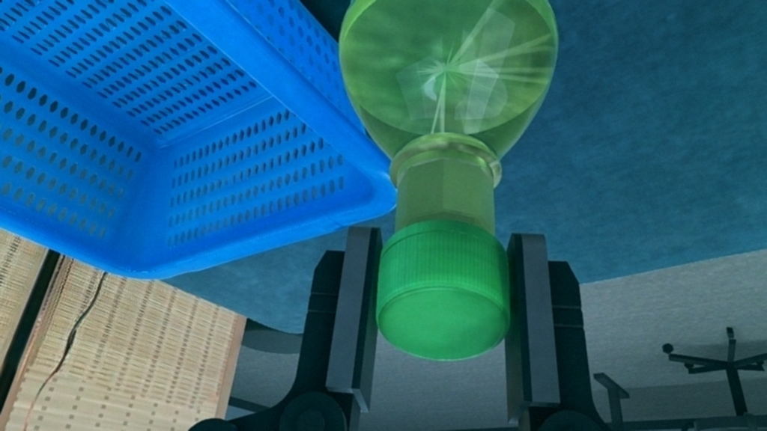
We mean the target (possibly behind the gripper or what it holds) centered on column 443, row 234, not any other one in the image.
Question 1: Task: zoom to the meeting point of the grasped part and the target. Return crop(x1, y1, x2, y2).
crop(330, 170, 560, 400)
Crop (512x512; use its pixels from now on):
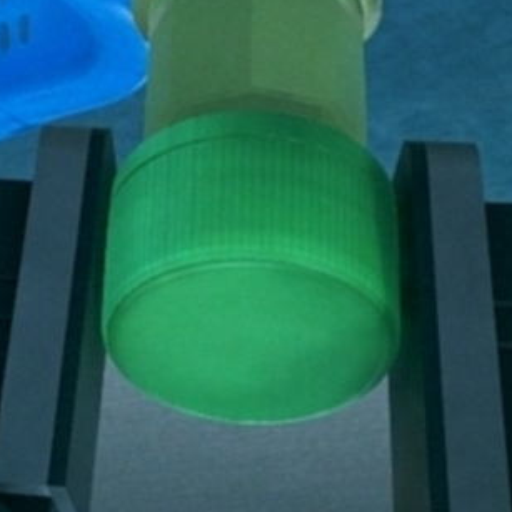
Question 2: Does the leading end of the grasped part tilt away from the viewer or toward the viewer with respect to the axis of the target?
away
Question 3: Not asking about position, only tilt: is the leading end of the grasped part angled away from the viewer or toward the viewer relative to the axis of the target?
away
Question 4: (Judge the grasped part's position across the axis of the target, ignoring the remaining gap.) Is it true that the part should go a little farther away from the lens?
Yes
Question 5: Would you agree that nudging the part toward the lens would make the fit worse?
Yes
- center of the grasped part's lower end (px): [251, 208]
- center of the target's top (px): [253, 144]
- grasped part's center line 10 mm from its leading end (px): [249, 282]
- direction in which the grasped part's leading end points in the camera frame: [0.09, -0.70, 0.71]
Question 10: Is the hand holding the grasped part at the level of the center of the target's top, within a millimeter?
no
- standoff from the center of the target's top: 9.5 mm
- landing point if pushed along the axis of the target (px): [252, 131]
